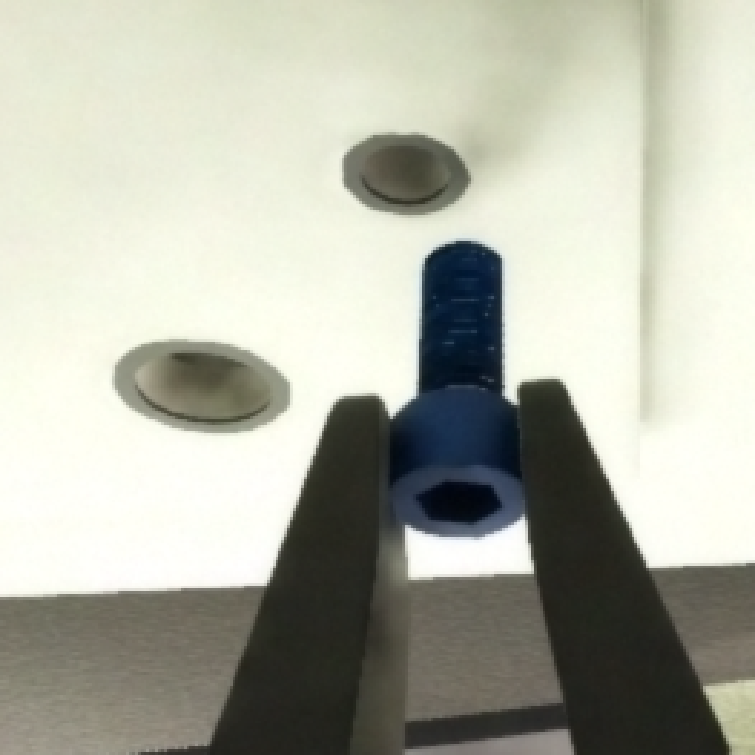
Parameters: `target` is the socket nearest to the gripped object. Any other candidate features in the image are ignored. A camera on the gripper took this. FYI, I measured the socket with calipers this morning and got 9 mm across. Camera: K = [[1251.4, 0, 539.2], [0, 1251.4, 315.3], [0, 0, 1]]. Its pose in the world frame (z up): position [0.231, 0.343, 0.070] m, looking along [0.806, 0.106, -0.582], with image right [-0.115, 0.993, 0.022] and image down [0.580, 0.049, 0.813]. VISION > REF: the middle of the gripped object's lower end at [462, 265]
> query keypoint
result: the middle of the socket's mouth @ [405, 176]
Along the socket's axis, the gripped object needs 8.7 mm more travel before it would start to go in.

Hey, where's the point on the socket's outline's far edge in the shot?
[404, 205]
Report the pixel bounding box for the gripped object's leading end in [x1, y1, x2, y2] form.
[422, 237, 503, 291]
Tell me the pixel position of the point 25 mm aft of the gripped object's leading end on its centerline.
[459, 473]
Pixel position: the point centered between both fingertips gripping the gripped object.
[442, 406]
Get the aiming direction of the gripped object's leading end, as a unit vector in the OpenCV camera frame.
[-0.03, -0.76, 0.65]
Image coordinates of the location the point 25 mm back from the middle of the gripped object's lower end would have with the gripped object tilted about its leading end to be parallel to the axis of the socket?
[459, 485]
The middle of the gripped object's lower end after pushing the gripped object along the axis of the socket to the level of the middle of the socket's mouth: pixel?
[464, 200]
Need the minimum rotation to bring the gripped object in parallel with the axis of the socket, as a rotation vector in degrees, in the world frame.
[0, 5, 0]
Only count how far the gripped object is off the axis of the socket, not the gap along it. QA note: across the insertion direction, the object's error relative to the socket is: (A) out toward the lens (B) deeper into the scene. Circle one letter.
B
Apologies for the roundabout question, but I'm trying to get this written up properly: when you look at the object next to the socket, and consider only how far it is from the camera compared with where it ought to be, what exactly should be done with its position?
Move it closer to the camera
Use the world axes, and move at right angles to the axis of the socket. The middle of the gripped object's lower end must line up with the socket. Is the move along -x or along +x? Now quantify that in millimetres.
-x, 3.2 mm
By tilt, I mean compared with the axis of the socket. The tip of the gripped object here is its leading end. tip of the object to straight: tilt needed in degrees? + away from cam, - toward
-5°
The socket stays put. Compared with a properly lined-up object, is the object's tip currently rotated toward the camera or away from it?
The tip is rotated 5° away from the camera.
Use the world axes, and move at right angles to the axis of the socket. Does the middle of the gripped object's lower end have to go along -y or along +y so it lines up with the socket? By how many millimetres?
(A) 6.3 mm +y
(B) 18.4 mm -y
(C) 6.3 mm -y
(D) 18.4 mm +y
C
